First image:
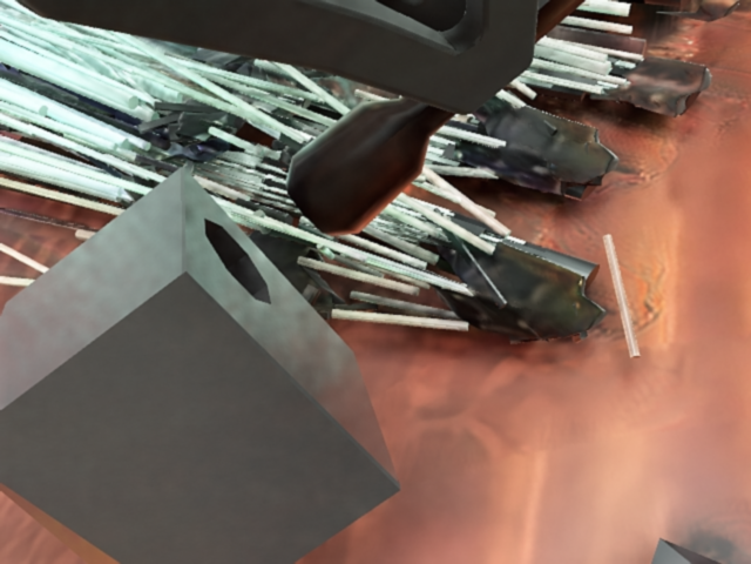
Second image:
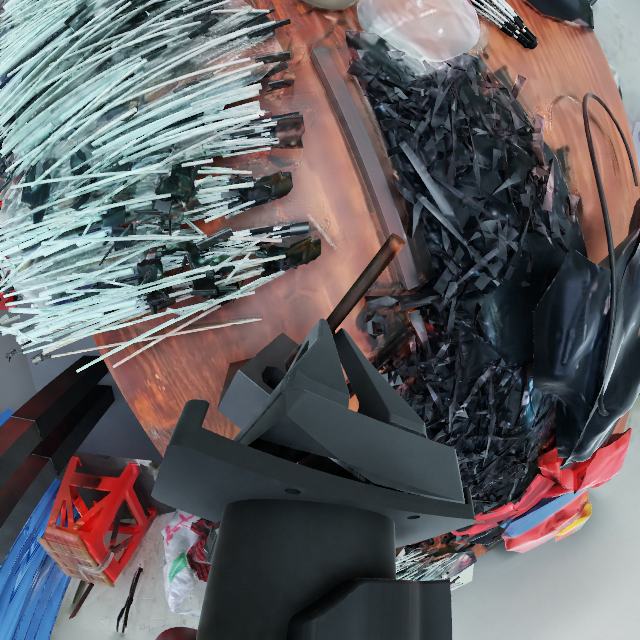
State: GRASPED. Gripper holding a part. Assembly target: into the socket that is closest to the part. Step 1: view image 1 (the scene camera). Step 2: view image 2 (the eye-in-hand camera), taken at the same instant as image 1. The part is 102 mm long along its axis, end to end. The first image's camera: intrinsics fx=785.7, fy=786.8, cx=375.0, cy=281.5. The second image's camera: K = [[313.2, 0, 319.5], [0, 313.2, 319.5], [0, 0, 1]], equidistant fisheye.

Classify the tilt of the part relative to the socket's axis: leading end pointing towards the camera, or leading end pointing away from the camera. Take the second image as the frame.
Away
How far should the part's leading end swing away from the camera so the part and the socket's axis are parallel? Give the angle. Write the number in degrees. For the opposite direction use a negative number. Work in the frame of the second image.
-5.6
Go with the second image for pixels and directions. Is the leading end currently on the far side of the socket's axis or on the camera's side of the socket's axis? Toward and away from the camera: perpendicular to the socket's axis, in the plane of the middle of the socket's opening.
Camera's side
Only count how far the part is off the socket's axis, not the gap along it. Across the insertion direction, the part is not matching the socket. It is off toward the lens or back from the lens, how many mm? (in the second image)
Toward the lens, 3.8 mm.
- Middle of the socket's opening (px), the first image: (238, 261)
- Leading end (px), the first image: (308, 210)
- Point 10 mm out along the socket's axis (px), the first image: (279, 230)
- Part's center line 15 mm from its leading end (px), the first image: (371, 155)
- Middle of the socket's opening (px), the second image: (275, 378)
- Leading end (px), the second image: (294, 370)
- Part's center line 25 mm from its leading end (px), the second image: (313, 346)
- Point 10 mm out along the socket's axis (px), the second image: (281, 368)
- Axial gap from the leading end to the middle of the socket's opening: 18.0 mm
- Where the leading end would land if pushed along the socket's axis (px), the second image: (282, 387)
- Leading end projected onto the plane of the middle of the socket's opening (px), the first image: (229, 268)
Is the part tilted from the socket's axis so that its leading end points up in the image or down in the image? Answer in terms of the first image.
Down
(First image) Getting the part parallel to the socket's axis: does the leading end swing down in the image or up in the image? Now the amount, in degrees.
4.1° up
